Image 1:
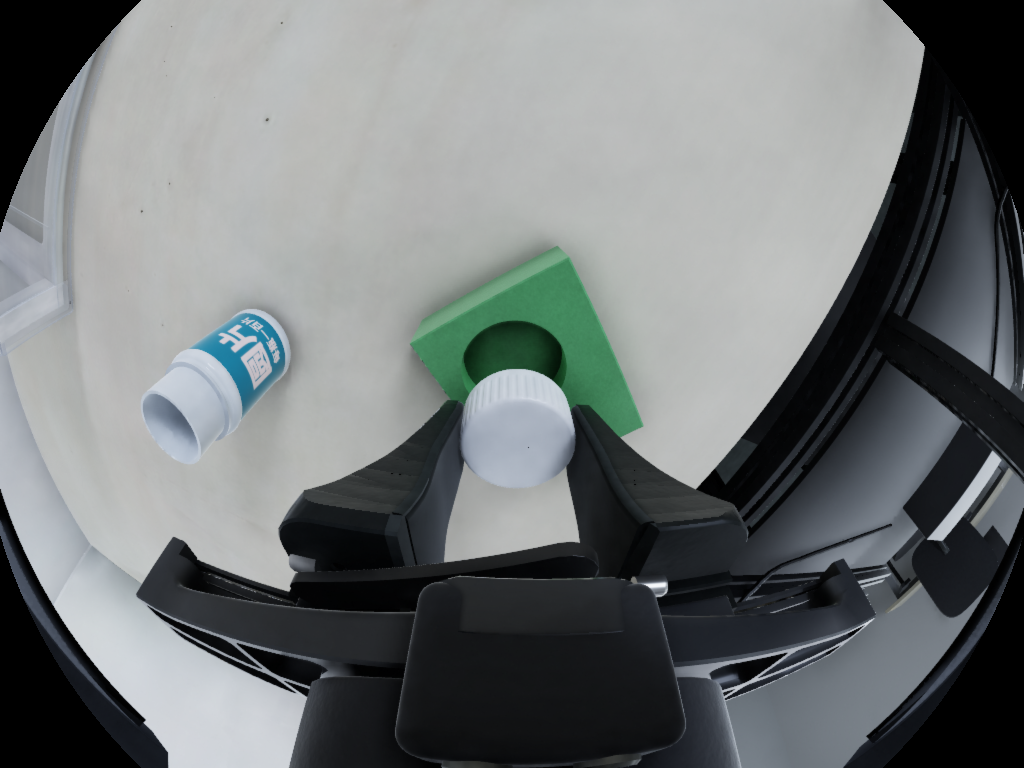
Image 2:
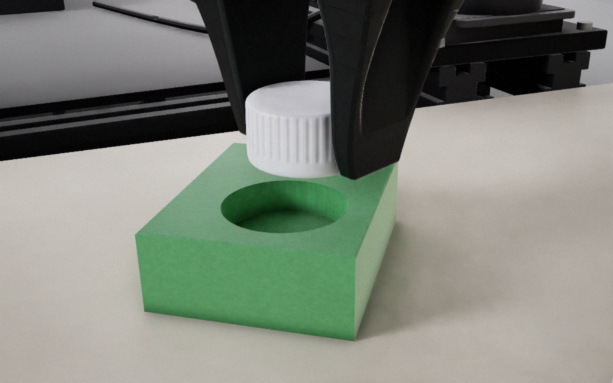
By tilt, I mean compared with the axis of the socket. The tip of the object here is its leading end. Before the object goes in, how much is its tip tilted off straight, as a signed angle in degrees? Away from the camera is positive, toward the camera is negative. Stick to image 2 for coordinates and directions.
+2°
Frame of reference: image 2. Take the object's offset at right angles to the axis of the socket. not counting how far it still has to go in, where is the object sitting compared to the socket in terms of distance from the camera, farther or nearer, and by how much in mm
farther, 7.6 mm
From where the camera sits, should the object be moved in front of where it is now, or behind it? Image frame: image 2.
in front
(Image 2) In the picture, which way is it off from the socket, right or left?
right
